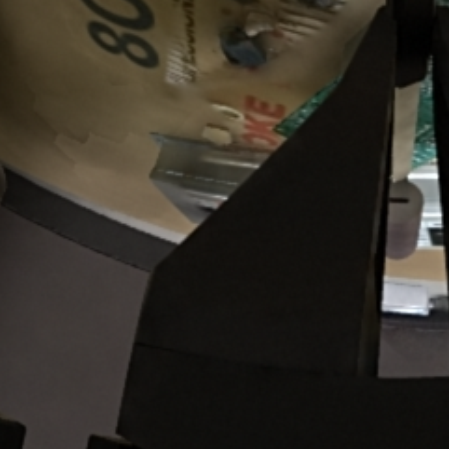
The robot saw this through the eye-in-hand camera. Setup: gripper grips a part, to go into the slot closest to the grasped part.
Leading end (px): (400, 179)
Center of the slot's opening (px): (398, 200)
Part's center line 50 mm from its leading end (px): (404, 120)
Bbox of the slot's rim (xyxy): [387, 197, 409, 203]
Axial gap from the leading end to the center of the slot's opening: 3.0 mm
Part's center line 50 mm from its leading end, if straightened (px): (404, 106)
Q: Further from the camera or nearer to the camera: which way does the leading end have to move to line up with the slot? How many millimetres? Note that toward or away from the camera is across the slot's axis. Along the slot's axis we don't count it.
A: Nearer, 7.3 mm
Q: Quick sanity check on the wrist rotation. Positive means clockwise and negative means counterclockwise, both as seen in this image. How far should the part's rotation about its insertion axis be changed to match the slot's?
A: 28°
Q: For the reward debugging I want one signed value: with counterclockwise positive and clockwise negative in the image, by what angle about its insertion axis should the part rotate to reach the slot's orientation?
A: -28°
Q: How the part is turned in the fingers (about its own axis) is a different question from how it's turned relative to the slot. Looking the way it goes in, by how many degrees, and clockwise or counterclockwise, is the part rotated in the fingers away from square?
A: It's rotated 24° counterclockwise away from square.
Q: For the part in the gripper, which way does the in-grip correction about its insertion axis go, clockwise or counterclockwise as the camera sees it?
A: clockwise
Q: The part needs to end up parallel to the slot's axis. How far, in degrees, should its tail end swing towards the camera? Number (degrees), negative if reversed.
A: -5
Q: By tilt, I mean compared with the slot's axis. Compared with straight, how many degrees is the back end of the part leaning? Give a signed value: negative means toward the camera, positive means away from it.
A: -5°
